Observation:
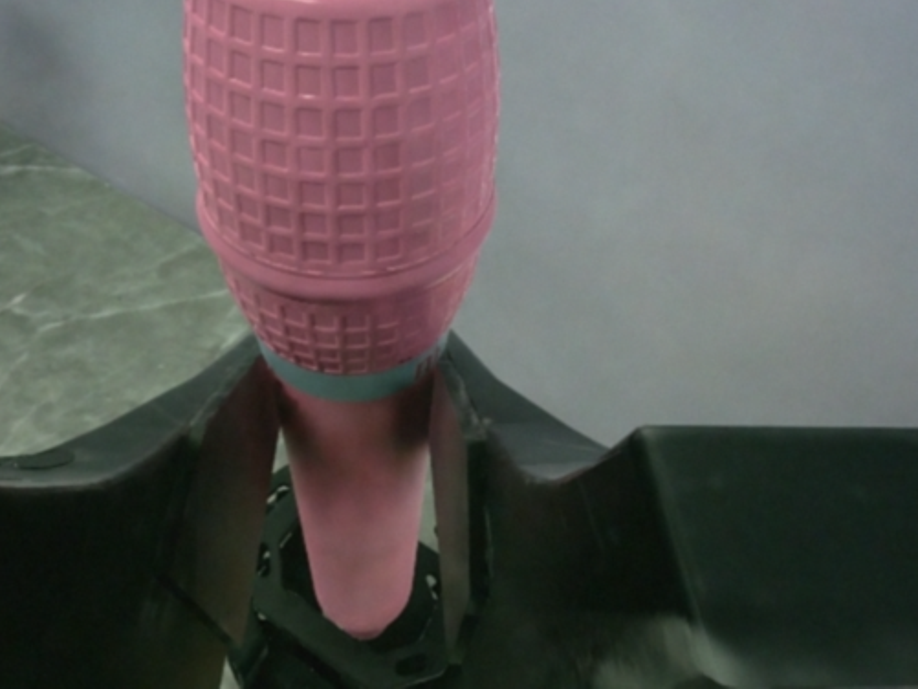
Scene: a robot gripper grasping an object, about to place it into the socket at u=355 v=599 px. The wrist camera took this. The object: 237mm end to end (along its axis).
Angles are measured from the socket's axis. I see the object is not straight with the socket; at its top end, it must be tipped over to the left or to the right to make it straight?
It must be tipped to the right.
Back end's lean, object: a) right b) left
b
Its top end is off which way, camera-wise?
Toward the camera.
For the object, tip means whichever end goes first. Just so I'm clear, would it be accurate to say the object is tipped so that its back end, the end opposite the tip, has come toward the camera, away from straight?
Yes
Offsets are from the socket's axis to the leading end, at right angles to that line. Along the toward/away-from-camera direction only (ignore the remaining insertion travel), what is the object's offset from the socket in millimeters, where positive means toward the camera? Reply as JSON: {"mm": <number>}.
{"mm": 12.1}
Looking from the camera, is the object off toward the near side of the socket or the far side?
Near side
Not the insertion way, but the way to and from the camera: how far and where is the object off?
12.1 mm too close to the camera
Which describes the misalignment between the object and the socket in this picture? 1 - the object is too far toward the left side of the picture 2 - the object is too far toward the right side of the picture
2
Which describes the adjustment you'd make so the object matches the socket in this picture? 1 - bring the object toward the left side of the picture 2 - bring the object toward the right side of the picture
1
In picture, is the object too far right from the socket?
Yes
